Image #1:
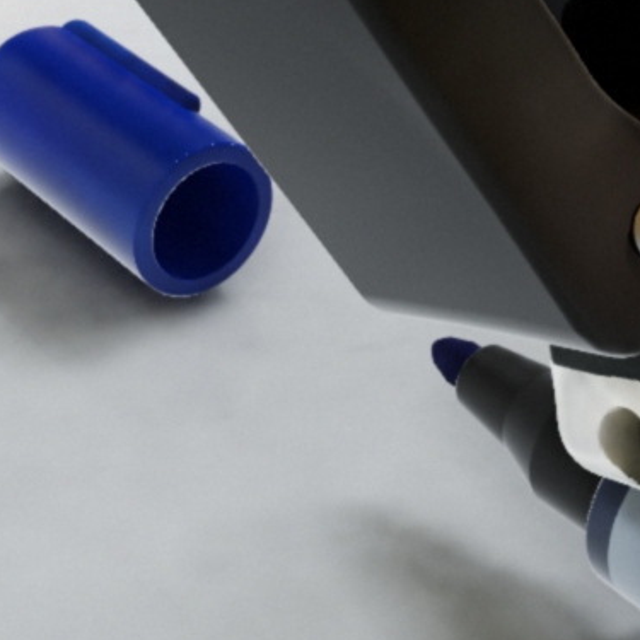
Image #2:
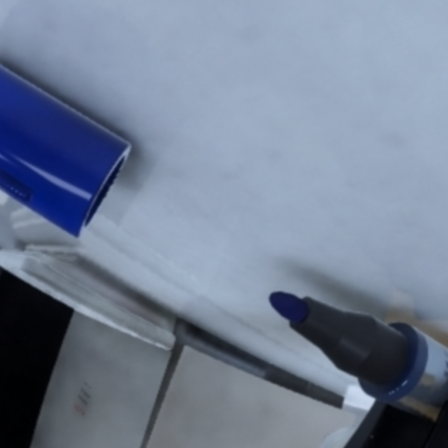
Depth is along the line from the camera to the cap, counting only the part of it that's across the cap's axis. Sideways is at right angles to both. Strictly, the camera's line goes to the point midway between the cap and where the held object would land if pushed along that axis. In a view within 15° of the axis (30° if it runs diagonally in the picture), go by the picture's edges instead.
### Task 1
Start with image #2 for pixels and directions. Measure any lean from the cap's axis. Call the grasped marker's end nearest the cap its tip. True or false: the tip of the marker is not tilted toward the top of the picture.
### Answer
False
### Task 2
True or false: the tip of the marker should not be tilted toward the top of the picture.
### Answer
True
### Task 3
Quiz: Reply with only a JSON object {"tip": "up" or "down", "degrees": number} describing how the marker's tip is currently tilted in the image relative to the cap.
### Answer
{"tip": "up", "degrees": 2}
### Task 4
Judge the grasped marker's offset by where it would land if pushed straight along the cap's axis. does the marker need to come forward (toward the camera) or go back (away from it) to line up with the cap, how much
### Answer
back, 3.1 mm
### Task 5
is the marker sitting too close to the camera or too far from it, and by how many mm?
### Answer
too close to the camera, 3.1 mm
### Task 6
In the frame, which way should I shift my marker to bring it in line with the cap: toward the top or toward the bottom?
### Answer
top
